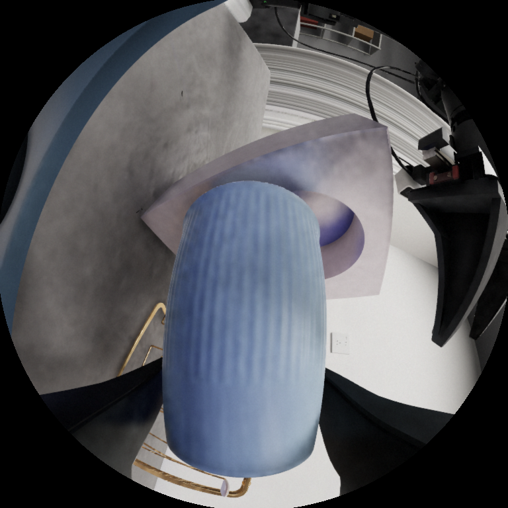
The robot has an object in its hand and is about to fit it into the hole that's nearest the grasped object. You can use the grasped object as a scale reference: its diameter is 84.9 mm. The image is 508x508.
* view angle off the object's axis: 47.0 deg
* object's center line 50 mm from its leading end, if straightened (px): (224, 320)
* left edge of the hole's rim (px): (240, 234)
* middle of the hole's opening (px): (301, 247)
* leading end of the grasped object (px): (250, 242)
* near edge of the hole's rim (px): (319, 192)
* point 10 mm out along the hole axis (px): (300, 258)

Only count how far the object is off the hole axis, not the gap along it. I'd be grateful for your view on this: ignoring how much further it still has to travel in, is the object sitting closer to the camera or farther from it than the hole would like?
closer
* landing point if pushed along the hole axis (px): (254, 230)
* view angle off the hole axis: 47.1 deg
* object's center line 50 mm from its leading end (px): (245, 323)
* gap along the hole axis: 11.1 mm

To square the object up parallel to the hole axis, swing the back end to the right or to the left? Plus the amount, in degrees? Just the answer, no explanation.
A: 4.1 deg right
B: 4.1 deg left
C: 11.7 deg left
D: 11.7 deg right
C
